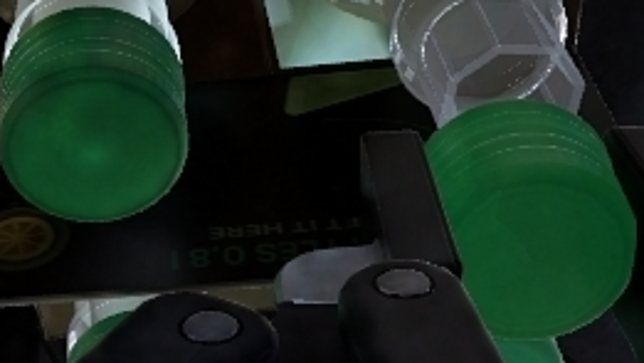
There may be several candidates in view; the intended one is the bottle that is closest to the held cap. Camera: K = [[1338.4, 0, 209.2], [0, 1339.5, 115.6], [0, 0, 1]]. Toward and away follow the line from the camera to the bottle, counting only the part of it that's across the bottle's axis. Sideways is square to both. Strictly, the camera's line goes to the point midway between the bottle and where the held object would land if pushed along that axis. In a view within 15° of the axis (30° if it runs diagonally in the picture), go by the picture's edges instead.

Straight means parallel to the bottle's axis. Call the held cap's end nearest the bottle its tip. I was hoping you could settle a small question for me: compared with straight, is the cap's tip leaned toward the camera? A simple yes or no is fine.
No

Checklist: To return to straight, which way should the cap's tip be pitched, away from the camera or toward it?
The tip should be pitched 8° toward the camera.

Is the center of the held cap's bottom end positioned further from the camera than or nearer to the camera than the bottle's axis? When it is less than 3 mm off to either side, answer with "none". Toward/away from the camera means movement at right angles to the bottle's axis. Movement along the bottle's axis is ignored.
none

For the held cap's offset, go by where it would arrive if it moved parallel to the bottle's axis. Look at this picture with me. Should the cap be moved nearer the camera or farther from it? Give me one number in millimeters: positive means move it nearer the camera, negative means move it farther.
+1 mm

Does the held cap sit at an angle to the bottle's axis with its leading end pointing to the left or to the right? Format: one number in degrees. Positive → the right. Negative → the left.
3

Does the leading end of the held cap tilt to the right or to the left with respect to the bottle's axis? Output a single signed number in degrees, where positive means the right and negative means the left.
3

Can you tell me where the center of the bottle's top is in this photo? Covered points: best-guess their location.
[511, 105]

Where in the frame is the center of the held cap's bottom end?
[506, 180]

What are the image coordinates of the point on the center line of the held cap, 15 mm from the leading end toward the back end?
[528, 246]

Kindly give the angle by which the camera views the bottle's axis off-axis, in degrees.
38°

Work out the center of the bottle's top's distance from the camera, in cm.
18.4 cm

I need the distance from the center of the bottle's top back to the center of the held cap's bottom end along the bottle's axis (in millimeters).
13 mm

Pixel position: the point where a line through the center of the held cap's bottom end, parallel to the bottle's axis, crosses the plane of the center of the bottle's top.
[482, 124]
